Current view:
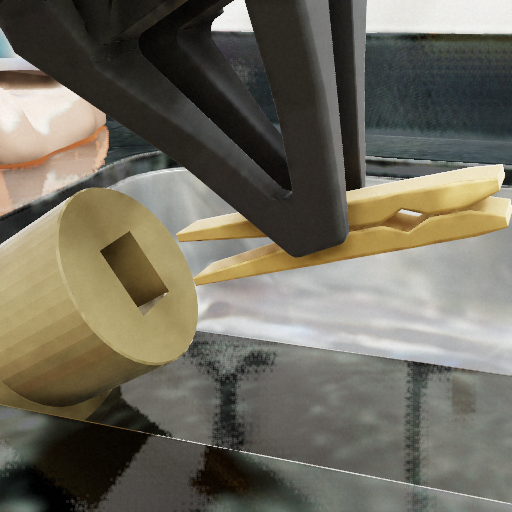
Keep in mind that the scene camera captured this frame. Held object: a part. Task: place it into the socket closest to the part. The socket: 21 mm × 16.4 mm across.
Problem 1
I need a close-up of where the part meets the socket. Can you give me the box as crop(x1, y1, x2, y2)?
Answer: crop(30, 110, 320, 400)
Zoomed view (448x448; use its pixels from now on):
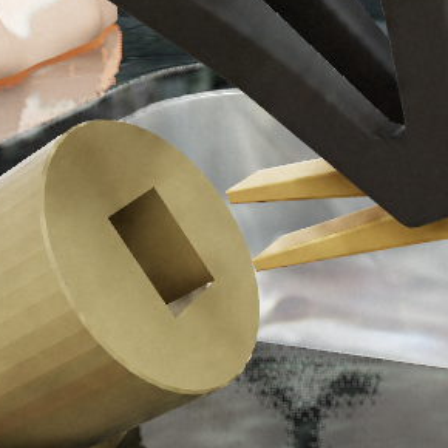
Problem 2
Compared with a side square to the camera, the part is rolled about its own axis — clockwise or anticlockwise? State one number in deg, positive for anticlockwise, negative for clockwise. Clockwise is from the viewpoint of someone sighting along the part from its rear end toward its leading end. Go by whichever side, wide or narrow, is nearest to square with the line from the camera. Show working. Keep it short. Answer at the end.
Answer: Across its leading end, its midline runs from [242, 180] to [271, 259]
Square to the camera, that would run from [249, 178] to [265, 262]
So it's rolled about 16° anticlockwise
Final answer: 16
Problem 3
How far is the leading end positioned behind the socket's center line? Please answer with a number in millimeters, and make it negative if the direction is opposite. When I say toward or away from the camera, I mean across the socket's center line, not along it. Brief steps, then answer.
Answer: Leading end at [257, 220], socket at [164, 250]
Gap along the axis ≈ 18.6 mm
Pushed straight in, it lands at [180, 262]
Its miss has a component of 8.0 px away from the viewer
Scale that way ≈ 3.3 px/mm
Offset = 8.0 / 3.3 = 2.4 mm
Final answer: 2.4
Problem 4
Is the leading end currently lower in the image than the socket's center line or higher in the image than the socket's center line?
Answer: Lower
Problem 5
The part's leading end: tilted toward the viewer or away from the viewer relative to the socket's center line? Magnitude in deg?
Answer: Away, 9°
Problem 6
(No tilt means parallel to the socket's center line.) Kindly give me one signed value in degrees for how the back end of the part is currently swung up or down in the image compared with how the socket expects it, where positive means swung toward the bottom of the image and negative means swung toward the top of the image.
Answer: +14°
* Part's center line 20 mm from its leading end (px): [352, 203]
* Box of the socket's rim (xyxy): [107, 186, 215, 318]
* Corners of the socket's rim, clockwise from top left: [107, 217], [153, 186], [215, 280], [175, 318]
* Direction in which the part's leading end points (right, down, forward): [-0.83, 0.14, 0.54]
